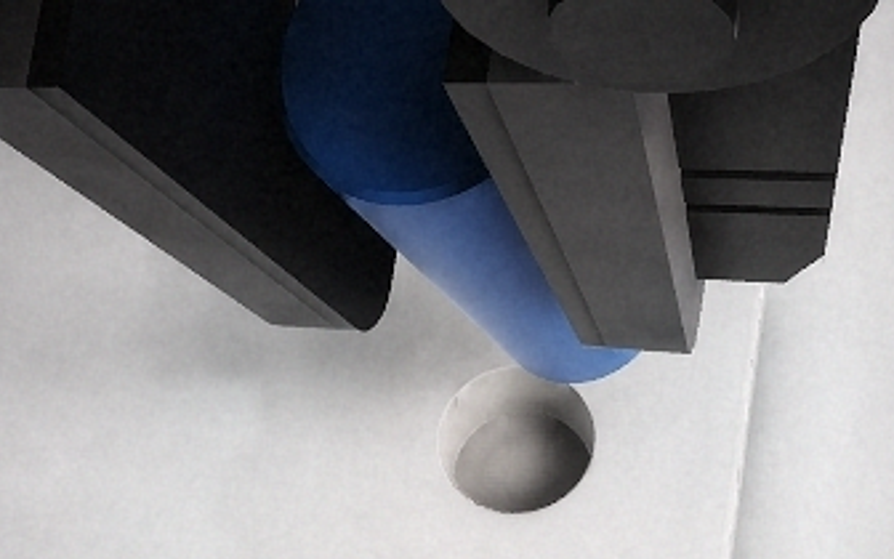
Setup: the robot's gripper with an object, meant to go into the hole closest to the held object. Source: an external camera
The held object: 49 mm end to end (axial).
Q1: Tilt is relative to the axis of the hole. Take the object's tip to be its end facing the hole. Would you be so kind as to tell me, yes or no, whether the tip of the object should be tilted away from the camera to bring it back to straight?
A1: No

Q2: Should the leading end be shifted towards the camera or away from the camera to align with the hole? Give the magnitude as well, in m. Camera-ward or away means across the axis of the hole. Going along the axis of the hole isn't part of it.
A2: 0.0057 m towards

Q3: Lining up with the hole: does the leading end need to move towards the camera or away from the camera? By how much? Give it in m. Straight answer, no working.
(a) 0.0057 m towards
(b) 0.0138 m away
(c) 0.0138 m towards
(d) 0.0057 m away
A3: a

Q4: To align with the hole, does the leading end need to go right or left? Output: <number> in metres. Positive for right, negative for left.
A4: -0.0075

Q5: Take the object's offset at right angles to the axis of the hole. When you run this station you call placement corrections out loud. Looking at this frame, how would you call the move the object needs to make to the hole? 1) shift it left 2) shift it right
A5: 1

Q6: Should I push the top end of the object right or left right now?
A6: Right

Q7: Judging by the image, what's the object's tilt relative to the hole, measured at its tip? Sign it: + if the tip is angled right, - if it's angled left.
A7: 10°

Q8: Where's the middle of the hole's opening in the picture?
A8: (515, 438)

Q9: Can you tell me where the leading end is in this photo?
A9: (576, 298)

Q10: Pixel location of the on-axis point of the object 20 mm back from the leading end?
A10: (531, 230)

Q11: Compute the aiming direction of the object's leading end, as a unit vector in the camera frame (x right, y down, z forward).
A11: [0.31, 0.07, 0.95]

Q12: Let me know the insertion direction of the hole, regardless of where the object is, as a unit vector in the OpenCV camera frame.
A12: [0.16, 0.27, 0.95]

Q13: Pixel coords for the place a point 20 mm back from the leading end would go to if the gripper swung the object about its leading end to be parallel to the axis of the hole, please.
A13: (573, 176)

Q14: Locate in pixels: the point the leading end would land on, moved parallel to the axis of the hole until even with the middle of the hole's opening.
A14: (579, 382)
